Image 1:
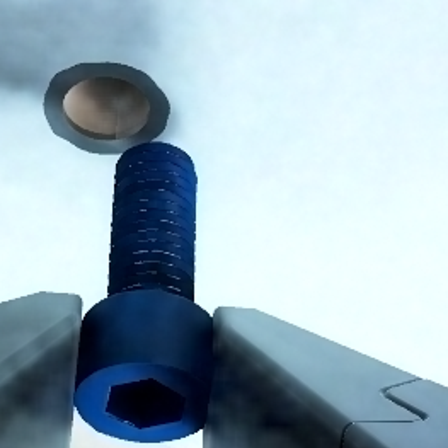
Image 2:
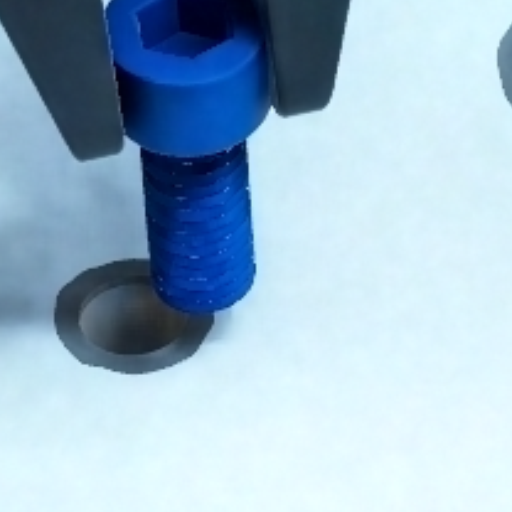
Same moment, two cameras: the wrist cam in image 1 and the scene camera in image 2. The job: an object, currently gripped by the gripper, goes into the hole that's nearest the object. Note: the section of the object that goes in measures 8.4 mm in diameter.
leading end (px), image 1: (156, 169)
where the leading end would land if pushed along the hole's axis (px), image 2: (207, 326)
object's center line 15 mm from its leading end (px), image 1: (150, 288)
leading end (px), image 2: (204, 279)
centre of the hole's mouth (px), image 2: (133, 315)
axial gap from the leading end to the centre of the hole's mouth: 5.3 mm
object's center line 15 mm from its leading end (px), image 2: (193, 149)
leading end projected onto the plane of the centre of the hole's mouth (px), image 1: (157, 132)

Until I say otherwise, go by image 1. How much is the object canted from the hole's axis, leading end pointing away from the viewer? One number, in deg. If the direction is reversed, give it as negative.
-2

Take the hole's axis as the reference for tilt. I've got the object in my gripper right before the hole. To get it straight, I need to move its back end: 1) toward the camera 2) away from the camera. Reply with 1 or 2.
1

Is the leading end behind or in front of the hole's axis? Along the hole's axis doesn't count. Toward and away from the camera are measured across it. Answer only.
behind

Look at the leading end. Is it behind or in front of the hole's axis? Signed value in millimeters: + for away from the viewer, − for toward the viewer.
2.9
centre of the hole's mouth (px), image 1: (106, 109)
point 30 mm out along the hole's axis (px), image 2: (109, 40)

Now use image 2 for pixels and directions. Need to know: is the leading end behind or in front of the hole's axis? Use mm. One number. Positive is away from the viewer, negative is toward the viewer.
-1.8

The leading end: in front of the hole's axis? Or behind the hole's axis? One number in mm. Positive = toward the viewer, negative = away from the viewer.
1.8
